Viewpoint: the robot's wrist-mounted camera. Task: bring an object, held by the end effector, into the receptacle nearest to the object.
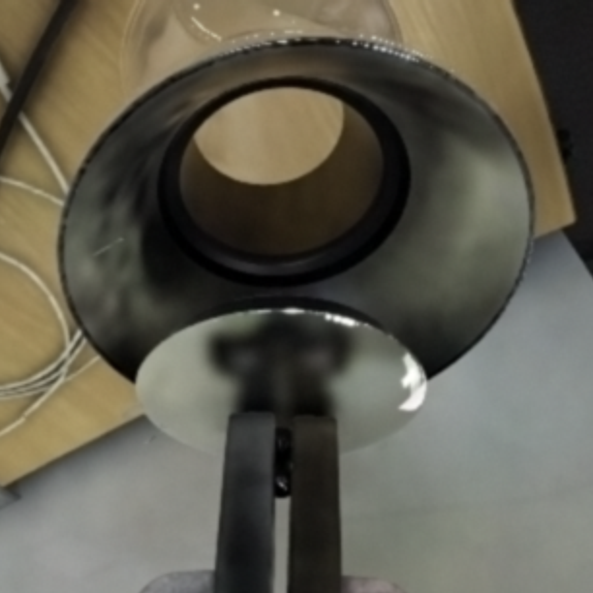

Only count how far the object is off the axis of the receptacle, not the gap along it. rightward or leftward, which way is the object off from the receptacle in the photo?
leftward
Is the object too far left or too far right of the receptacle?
left
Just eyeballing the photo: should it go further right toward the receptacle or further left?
It should go further right.
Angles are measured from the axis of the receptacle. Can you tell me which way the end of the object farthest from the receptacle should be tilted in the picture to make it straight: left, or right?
Right
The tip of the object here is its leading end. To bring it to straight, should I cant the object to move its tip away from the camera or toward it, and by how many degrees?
Tip away from the camera, 8°
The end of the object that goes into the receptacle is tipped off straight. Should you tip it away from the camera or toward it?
away
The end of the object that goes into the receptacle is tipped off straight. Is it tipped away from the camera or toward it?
toward
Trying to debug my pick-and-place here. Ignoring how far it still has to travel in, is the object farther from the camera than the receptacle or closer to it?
Farther
